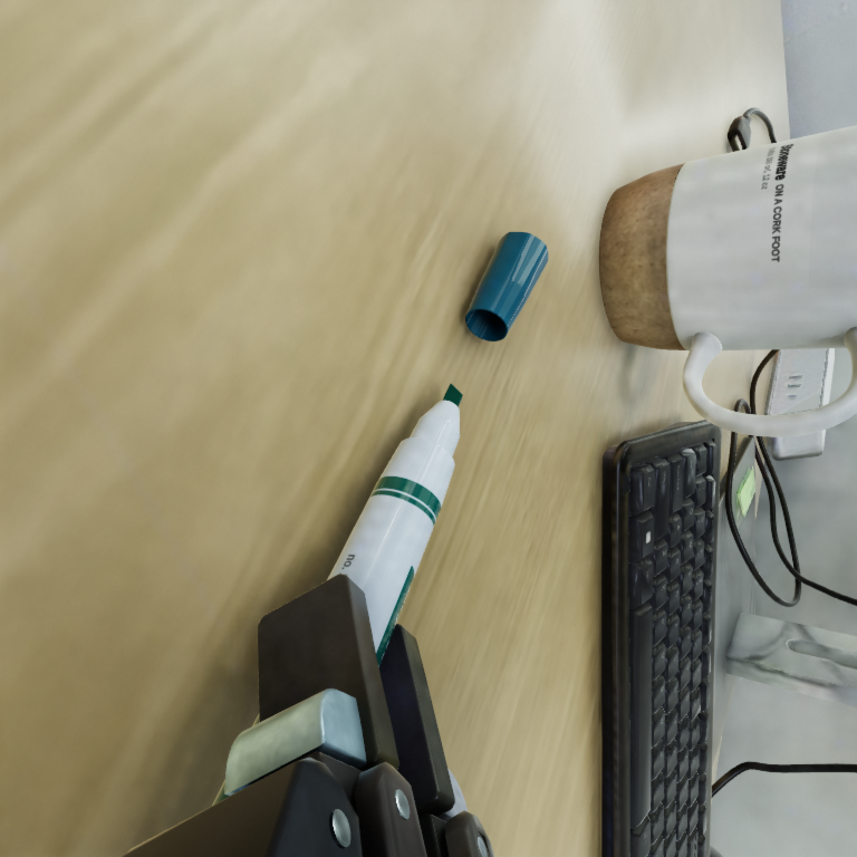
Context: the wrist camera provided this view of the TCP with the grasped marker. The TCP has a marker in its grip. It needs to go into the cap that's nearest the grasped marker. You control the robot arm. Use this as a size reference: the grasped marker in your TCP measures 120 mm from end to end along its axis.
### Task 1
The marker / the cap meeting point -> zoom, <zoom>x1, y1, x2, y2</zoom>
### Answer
<zoom>340, 260, 580, 500</zoom>
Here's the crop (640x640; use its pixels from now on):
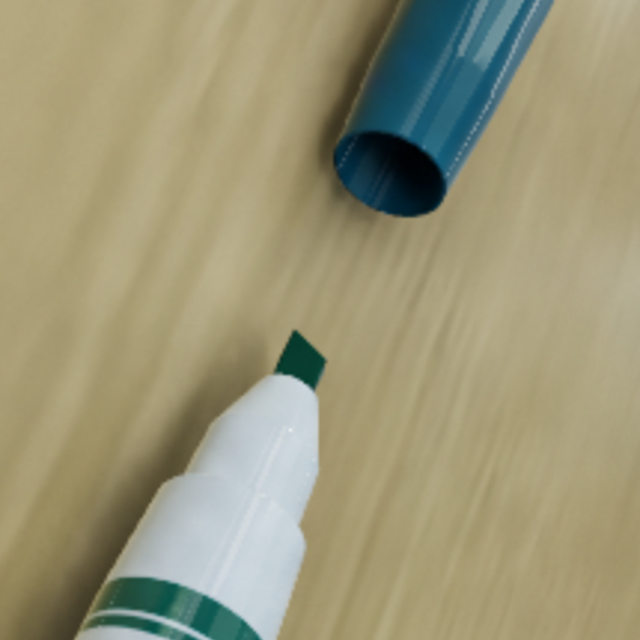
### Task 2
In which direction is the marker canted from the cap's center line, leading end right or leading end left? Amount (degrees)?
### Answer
Left, 2°
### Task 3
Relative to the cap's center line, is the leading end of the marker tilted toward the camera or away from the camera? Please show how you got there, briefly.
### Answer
Leading end at (304, 339)
30 mm back along its center line: (201, 564)
If it were straight, that would be at (187, 570)
The difference has a component of 10.3 px toward the camera
At about 4.23 px/mm, that's 10.3 / 4.23 = 2.4 mm
Its tail end leans asin(2.4 / 30) = 5° that way, so its leading end points away from the camera
Final answer: Away
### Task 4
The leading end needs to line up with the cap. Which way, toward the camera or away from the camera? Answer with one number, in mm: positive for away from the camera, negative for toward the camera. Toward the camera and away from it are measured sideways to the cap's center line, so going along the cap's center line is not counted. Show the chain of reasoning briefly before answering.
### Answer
Leading end at (304, 339), cap at (389, 174)
Gap along the axis ≈ 25.6 mm
Pushed straight in, it lands at (389, 171)
Its miss has a component of 3.4 px toward the camera
Scale that way ≈ 5.73 px/mm
Offset = 3.4 / 5.73 = 0.6 mm
Final answer: 0.6
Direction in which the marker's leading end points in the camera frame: [0.35, -0.76, 0.55]
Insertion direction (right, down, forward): [0.40, -0.78, 0.48]
